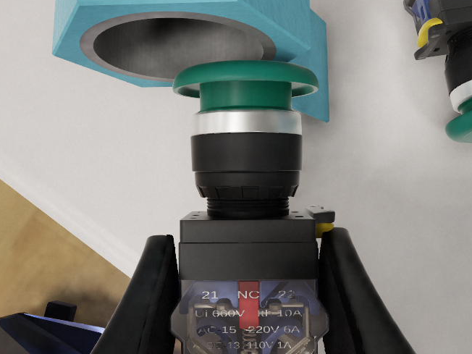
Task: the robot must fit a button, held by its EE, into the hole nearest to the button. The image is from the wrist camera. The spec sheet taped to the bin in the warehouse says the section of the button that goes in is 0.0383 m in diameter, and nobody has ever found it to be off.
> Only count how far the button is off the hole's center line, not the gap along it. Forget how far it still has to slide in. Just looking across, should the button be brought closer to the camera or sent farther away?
closer
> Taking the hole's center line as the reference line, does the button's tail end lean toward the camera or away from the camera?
away
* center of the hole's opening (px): [179, 53]
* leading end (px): [245, 69]
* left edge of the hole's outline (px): [94, 51]
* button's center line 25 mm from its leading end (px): [246, 164]
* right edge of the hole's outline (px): [263, 54]
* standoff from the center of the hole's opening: 3.5 mm
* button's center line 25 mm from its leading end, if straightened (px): [245, 162]
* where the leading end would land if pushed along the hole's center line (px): [245, 56]
